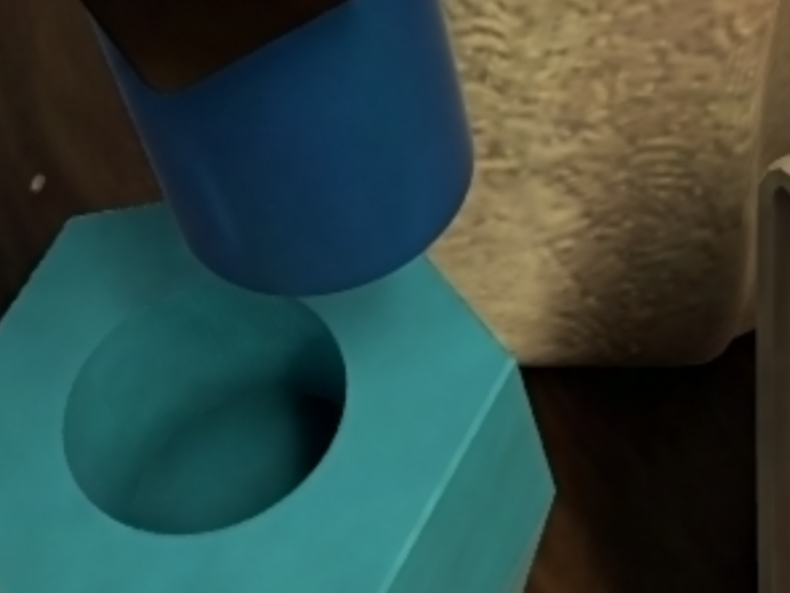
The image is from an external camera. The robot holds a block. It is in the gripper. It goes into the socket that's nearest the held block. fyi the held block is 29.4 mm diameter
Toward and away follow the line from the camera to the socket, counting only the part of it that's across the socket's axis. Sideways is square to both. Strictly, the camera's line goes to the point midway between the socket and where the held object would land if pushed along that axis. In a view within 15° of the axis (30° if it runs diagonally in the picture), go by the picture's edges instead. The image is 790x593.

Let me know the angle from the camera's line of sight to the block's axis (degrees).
44 degrees

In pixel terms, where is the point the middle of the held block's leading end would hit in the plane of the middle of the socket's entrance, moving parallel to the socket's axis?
[386, 338]

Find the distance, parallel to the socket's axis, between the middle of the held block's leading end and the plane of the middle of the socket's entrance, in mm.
27.2 mm

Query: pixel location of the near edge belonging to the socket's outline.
[251, 518]

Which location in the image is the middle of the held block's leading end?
[324, 181]

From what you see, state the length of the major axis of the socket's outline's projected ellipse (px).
297 px

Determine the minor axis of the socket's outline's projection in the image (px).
236 px

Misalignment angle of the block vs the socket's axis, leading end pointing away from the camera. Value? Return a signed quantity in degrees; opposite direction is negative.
-3

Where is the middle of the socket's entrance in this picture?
[202, 404]

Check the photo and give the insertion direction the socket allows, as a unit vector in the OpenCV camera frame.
[0.26, 0.51, 0.82]

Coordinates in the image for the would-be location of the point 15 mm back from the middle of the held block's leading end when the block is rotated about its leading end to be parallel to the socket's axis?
[284, 79]

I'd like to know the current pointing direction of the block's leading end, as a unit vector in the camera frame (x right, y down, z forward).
[0.24, 0.57, 0.79]

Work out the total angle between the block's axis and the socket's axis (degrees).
4 degrees
